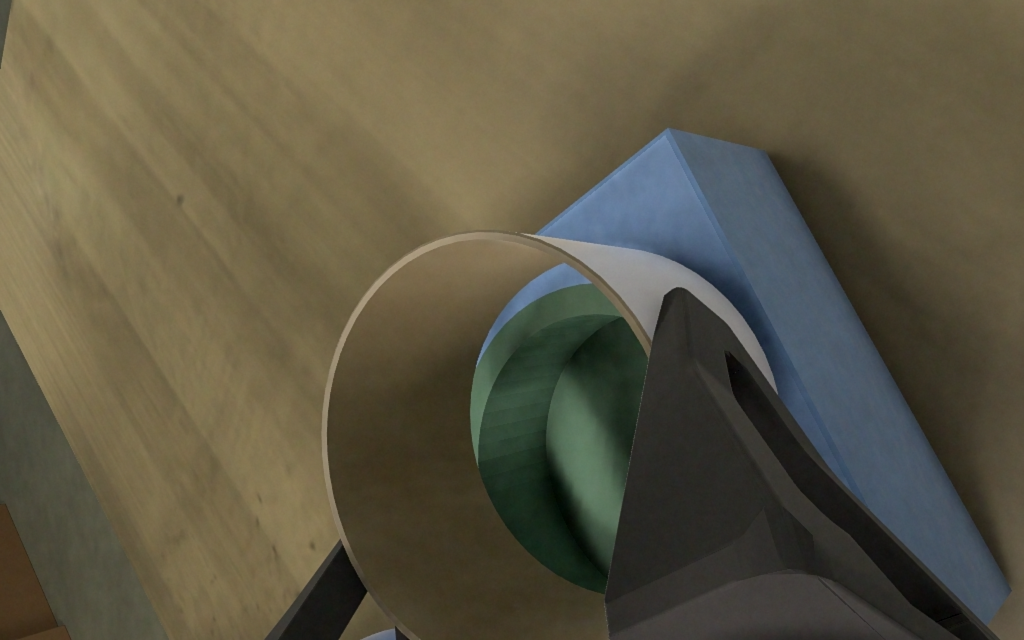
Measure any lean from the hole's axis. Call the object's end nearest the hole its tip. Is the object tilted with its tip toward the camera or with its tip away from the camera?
It's tilted 7° with its tip away from the camera.
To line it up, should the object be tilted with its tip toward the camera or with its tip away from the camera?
Tilt it 7° with its tip toward the camera.
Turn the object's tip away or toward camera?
toward
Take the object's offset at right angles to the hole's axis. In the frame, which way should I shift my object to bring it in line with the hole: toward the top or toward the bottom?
bottom
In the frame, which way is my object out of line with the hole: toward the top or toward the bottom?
top
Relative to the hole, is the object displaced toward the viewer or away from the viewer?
Toward the viewer
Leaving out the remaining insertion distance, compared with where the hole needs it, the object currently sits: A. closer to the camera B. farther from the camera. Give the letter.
A
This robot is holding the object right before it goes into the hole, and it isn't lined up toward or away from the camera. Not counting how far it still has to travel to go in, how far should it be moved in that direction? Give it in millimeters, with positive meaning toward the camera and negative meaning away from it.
-11 mm
